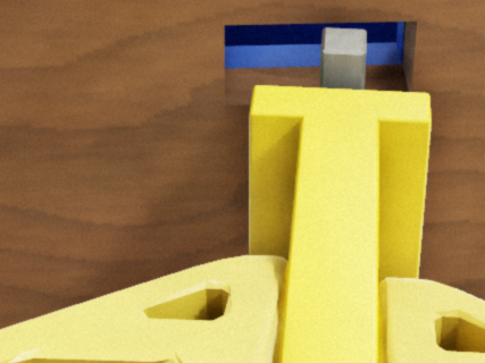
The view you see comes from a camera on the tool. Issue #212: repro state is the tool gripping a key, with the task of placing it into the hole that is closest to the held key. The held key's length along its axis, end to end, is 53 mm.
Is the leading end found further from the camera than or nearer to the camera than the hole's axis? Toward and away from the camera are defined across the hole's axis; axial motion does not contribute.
further
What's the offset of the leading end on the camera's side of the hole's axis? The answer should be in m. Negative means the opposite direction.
-0.002
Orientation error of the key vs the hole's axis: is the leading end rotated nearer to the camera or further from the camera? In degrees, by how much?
further, 2 deg
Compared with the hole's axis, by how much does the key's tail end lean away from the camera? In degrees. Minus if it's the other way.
-2
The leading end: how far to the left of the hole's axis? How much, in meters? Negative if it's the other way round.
-0.002
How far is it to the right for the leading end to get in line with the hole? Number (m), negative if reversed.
-0.002
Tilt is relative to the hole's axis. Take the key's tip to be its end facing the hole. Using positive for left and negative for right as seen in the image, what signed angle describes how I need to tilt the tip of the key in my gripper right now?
7°
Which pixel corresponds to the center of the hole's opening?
(319, 63)
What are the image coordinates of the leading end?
(341, 98)
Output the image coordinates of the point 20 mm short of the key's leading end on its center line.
(334, 246)
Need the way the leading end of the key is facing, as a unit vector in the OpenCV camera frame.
[0.03, -0.49, 0.87]
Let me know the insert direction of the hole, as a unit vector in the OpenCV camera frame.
[-0.09, -0.50, 0.86]
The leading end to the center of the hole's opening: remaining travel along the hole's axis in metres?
0.004 m
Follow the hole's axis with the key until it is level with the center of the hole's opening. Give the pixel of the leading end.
(338, 76)
